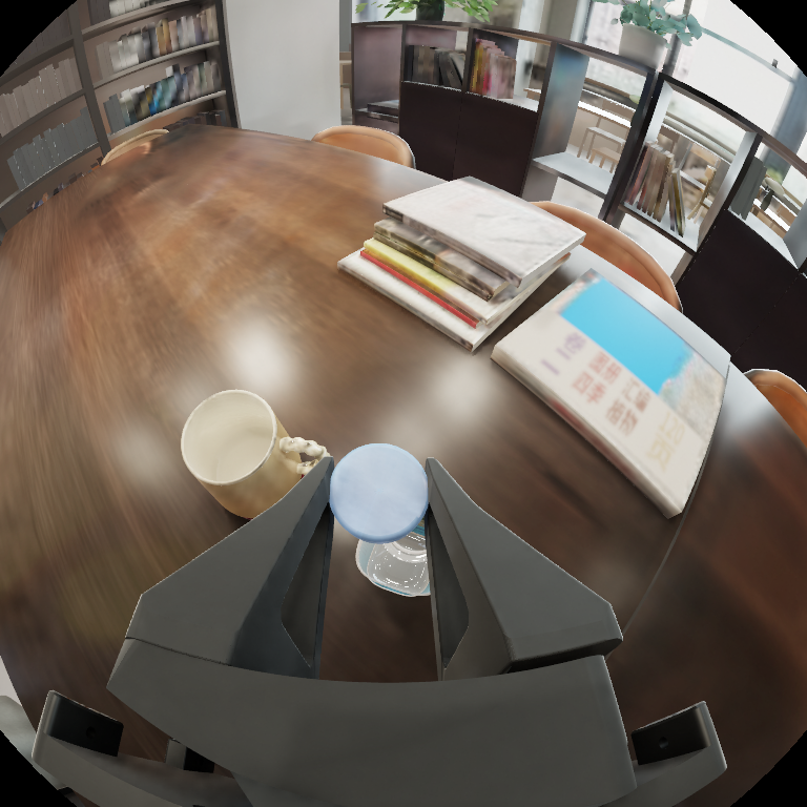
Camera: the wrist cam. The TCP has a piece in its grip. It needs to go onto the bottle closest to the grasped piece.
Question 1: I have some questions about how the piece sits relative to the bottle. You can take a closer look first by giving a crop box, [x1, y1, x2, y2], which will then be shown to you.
[250, 390, 460, 600]
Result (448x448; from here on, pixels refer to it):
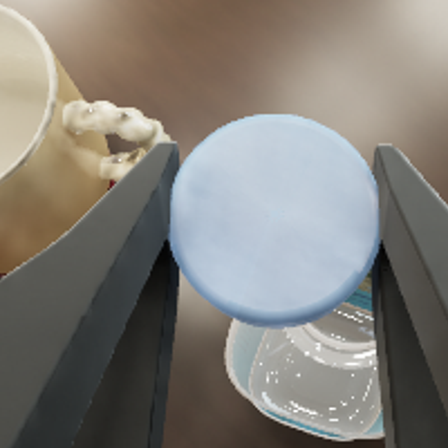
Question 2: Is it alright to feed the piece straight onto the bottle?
Not yet. Tilt the piece's top 8° toward the top of the picture, pivoting on its bottom. Move the piece 16 mm to the right and 1 mm toward the top of the picture. Then slide it straight on.
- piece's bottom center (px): (276, 232)
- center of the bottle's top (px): (356, 281)
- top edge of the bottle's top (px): (355, 219)
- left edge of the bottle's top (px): (289, 281)
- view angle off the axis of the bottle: 14°
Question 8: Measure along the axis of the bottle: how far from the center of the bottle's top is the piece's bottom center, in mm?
Can't tell exactly when looking along the axis: probably 33 to 50 mm. A look from the side would help.
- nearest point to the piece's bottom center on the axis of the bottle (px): (375, 229)
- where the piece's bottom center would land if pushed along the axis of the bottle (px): (278, 284)
